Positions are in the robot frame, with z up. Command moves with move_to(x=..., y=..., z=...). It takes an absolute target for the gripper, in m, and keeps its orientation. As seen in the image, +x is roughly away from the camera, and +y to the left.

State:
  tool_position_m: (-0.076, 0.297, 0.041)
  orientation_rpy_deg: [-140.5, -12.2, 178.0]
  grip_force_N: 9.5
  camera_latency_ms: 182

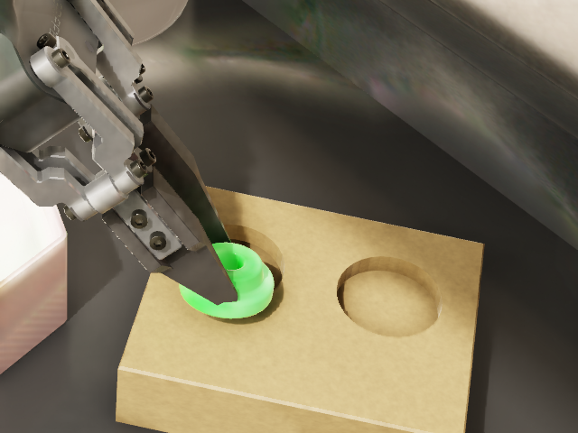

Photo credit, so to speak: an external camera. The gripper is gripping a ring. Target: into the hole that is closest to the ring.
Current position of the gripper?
(-0.076, 0.297, 0.041)

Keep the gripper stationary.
move_to(x=-0.076, y=0.297, z=0.041)

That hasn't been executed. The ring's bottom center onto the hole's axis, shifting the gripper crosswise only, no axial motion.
move_to(x=-0.058, y=0.293, z=0.041)
